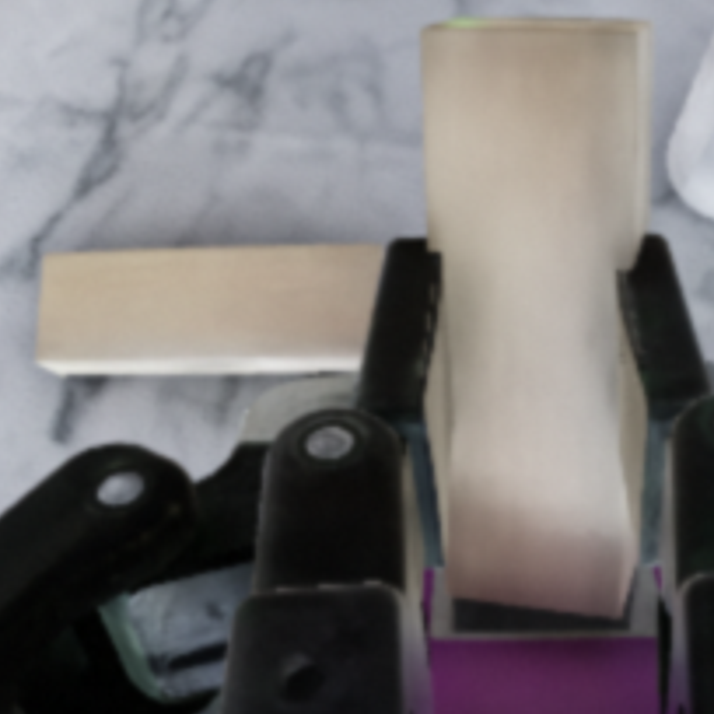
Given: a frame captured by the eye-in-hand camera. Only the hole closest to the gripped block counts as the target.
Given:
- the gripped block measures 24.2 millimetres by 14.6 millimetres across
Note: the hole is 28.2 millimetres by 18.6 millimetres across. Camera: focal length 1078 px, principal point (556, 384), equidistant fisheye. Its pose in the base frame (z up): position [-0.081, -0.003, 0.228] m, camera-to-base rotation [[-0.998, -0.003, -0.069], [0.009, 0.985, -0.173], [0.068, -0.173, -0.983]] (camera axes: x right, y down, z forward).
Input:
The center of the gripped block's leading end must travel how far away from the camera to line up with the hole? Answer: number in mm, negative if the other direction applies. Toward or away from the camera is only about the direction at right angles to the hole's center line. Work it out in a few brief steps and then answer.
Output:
Leading end at (543, 579), hole at (547, 597)
Gap along the axis ≈ 5.2 mm
Pushed straight in, it lands at (542, 610)
Its miss has a component of 13.4 px nearer to the camera
Scale that way ≈ 3.63 px/mm
Offset = 13.4 / 3.63 = 3.7 mm
=> 3.7
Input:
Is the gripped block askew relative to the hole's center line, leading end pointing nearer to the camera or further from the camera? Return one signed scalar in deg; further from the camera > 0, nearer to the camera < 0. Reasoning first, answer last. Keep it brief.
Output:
If it were straight, the gripped block would be seen about 60° from end-on
It's seen about 55° from end-on
Its rear end leans 60 - 55 = 5° nearer to the camera, so its leading end points further from the camera
=> 5
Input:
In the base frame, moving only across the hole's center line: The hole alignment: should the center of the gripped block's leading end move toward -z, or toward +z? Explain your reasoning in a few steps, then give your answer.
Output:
Move to the right ≈ 0.6 mm, along [-1.00, 0.03, 0.06]
Move further from the camera ≈ 3.7 mm, along [-0.07, -0.50, -0.86]
z: 0.6 × 0.06 + 3.7 × -0.86 = -3.1 mm
=> -z
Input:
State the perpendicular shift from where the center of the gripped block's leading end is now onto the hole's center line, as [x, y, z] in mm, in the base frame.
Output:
[-0.8, -1.8, -3.2]
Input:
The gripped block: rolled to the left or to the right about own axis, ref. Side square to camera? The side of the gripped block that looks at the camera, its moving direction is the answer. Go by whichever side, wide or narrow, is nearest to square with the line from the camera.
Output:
left
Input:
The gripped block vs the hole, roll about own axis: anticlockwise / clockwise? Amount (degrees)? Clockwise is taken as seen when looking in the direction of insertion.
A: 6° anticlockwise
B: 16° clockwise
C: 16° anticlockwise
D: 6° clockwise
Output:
B
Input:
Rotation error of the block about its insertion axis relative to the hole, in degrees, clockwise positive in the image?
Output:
+16
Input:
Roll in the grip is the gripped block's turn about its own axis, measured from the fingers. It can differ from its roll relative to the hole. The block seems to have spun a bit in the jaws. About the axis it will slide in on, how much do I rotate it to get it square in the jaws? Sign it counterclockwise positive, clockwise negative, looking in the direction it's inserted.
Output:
15°
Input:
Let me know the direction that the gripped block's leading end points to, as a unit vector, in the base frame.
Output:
[-0.03, 0.83, -0.56]
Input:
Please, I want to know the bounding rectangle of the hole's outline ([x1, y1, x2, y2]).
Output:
[448, 564, 652, 632]
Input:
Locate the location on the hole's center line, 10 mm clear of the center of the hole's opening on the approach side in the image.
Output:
(548, 536)
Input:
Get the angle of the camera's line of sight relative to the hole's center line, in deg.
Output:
59
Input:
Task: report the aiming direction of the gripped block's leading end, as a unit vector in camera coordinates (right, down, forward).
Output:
[0.00, 0.91, 0.41]
